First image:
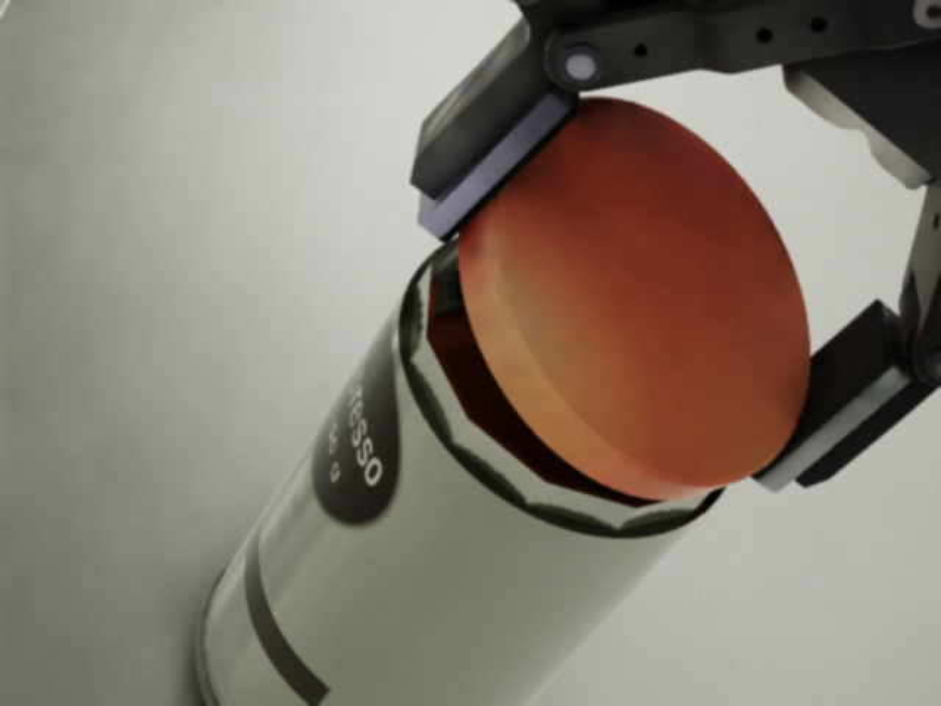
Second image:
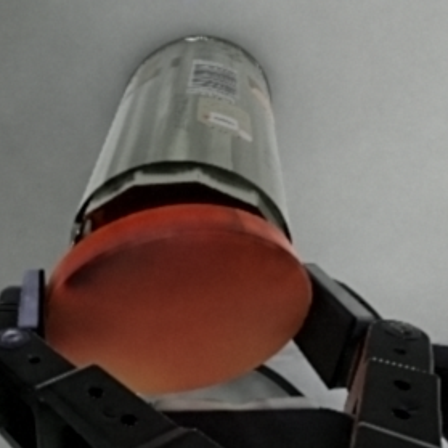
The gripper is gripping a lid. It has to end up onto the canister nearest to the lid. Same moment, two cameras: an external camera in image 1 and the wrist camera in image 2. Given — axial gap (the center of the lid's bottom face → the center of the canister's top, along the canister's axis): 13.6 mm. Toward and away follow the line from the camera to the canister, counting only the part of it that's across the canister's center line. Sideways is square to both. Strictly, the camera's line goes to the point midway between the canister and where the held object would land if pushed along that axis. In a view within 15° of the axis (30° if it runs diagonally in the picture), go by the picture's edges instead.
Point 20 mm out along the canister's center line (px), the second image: (167,318)
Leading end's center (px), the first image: (623,305)
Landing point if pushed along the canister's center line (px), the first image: (592,347)
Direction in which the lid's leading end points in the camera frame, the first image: [-0.59, 0.35, 0.73]
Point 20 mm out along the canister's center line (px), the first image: (640,287)
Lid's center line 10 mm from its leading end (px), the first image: (658,285)

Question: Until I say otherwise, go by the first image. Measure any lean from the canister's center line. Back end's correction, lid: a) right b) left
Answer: b

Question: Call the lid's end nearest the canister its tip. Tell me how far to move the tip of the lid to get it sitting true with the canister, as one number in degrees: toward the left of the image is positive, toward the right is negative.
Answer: -16°
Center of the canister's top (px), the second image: (172,275)

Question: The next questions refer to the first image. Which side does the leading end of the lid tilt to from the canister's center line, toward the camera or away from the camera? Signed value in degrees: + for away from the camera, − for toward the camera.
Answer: 2

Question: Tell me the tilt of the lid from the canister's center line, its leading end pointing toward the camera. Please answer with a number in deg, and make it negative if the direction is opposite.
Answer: -2
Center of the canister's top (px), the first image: (593,349)
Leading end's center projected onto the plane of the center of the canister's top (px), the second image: (171,273)
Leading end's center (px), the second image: (168,302)
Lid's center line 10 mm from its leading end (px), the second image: (174,328)

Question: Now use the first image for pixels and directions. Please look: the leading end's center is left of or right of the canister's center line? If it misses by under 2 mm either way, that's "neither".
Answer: neither
